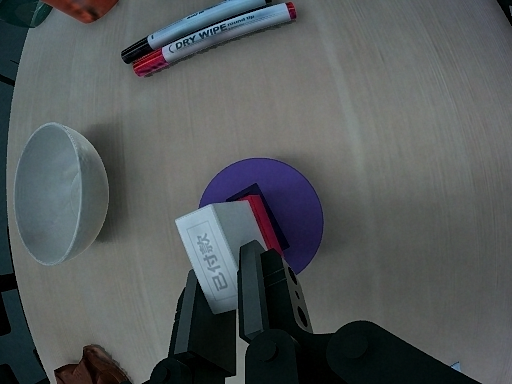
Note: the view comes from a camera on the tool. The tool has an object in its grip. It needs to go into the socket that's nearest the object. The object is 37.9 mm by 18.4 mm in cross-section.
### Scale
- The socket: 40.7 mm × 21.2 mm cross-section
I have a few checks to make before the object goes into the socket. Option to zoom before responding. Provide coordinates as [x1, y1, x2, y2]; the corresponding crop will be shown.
[150, 150, 320, 320]
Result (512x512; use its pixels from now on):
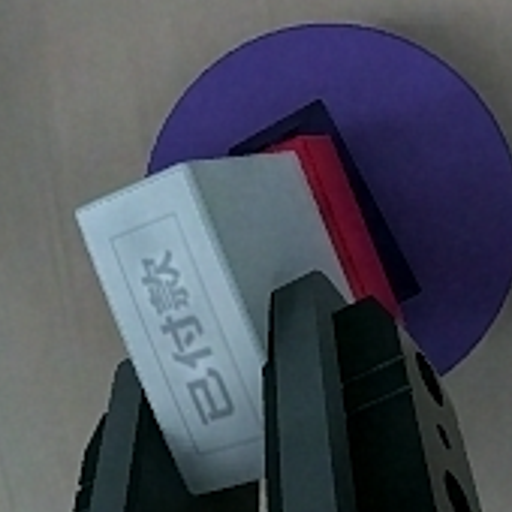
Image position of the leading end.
(322, 248)
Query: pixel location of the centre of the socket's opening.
(321, 220)
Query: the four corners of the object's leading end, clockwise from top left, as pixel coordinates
(240, 170), (329, 133), (406, 327), (315, 358)
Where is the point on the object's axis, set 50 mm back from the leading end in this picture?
(234, 306)
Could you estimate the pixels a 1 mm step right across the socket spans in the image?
5.2
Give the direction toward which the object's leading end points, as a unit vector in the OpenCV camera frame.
[0.22, 0.00, 0.98]
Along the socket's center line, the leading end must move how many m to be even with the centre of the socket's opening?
Can't tell exactly from nearly end-on: roughly 0.000 to 0.005 m. A side view would help.
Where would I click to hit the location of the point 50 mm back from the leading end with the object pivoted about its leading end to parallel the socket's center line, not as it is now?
(232, 294)
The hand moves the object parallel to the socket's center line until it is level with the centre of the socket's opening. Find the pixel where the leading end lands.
(326, 246)
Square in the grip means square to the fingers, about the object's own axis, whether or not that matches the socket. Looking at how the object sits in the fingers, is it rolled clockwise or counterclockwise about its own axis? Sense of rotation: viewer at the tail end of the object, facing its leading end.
clockwise
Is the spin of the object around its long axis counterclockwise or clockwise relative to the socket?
clockwise
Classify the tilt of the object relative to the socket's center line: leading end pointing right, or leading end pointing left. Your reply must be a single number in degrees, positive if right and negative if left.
0
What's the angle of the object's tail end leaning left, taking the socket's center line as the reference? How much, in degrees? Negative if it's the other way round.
0
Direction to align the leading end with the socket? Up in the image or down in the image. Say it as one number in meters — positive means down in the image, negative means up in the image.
-0.005
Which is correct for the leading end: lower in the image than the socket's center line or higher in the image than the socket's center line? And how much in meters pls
lower, 0.005 m
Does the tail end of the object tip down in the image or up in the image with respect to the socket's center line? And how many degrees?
down, 2 degrees
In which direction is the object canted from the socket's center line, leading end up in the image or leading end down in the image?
up
